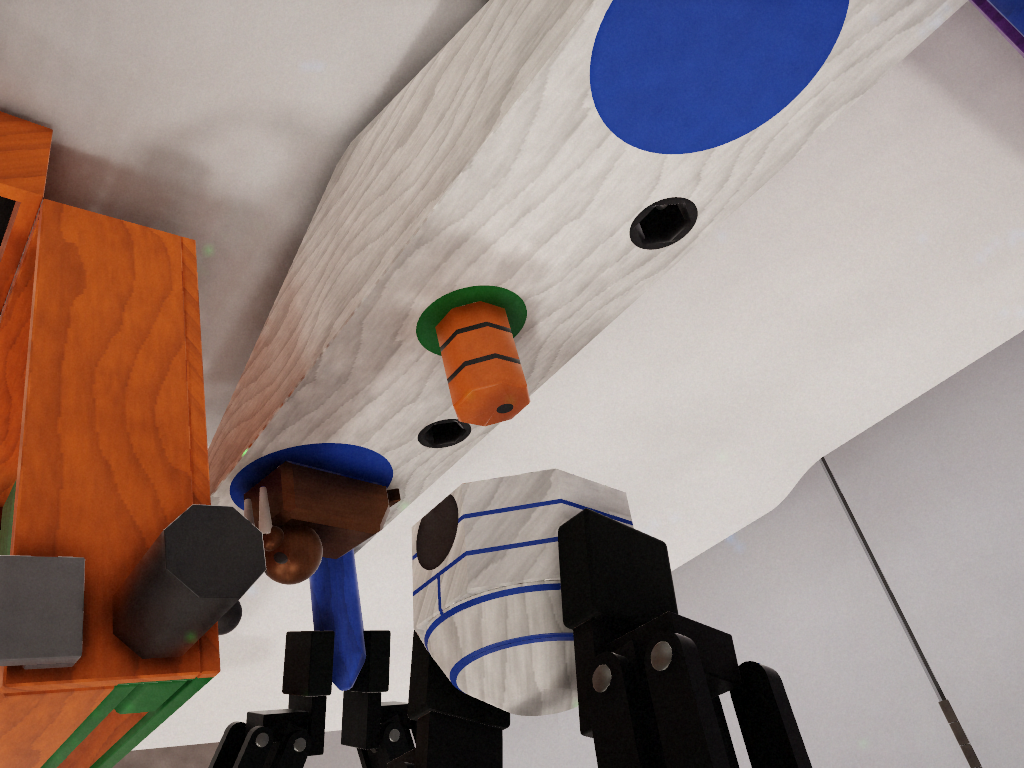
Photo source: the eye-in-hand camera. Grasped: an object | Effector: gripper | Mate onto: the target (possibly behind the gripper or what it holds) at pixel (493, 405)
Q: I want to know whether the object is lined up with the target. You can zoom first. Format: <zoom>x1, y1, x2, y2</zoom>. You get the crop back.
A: <zoom>240, 248, 760, 768</zoom>
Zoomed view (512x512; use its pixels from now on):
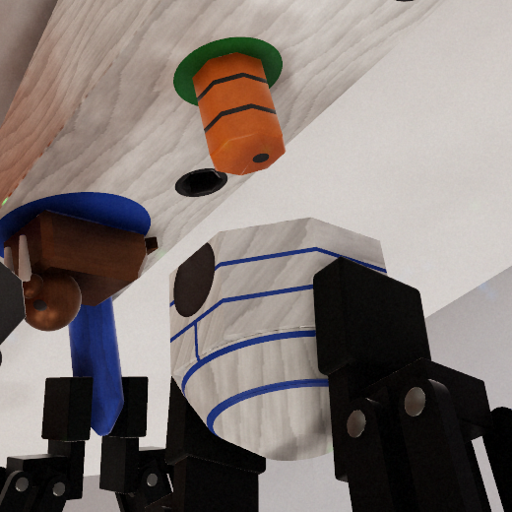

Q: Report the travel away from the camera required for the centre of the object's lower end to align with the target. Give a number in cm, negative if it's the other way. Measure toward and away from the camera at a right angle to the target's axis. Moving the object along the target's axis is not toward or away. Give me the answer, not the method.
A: -0.22

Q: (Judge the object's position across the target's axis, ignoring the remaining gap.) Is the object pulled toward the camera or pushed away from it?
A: pushed

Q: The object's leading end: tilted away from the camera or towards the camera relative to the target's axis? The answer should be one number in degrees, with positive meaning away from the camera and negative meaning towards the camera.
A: 7

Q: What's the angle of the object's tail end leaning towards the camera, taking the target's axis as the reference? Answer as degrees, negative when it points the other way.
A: 7

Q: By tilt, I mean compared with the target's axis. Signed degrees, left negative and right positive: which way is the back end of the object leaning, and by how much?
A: -7°

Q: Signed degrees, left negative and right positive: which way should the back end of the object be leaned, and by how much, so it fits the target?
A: +7°
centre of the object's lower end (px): [279, 277]
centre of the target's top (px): [249, 155]
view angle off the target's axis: 59 degrees
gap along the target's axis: 2.59 cm
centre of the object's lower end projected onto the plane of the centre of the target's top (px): [249, 161]
